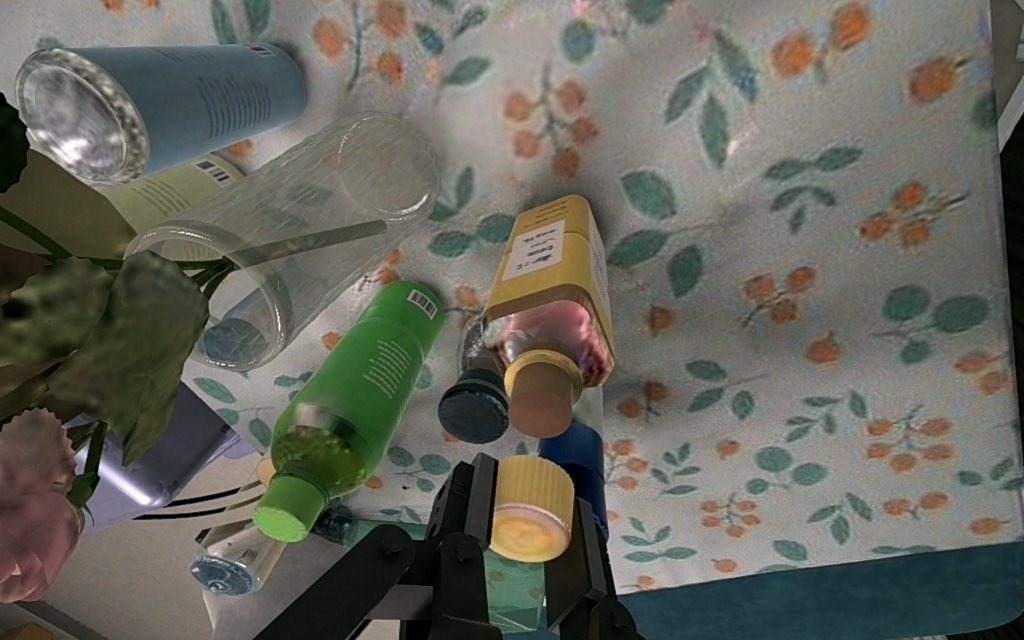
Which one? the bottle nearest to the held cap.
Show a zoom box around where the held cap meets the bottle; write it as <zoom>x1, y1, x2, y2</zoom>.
<zoom>410, 360, 620, 570</zoom>
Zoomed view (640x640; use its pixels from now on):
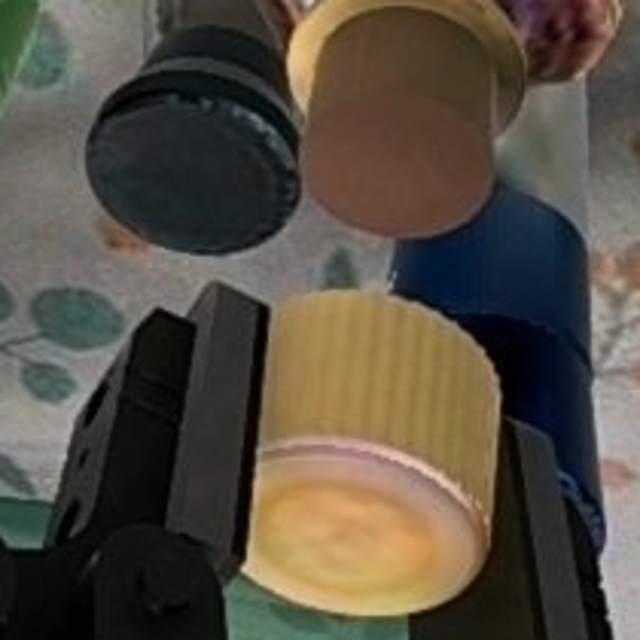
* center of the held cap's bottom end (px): (365, 381)
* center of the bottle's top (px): (395, 167)
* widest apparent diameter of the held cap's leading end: 270 px
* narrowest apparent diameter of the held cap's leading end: 174 px
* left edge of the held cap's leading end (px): (233, 358)
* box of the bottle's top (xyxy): [297, 91, 493, 238]
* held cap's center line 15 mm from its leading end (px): (347, 497)
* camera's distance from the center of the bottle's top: 19.3 cm
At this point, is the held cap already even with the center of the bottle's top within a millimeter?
no
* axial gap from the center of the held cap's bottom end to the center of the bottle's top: 31.7 mm
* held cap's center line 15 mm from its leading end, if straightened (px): (350, 497)
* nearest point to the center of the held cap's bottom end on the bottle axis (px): (371, 362)
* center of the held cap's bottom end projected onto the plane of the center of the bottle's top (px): (390, 185)
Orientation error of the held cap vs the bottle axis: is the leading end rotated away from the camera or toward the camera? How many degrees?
0 degrees
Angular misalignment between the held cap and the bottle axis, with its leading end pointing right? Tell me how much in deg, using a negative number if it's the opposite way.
1
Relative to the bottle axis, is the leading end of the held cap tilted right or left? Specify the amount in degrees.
right, 1 degree
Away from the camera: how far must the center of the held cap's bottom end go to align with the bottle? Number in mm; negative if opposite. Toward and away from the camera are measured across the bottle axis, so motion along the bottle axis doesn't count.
-3.3
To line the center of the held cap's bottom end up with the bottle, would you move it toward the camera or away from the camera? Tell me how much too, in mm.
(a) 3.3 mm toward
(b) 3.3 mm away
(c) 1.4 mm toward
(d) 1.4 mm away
a
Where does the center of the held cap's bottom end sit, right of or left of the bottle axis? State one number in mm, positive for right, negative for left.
-0.4
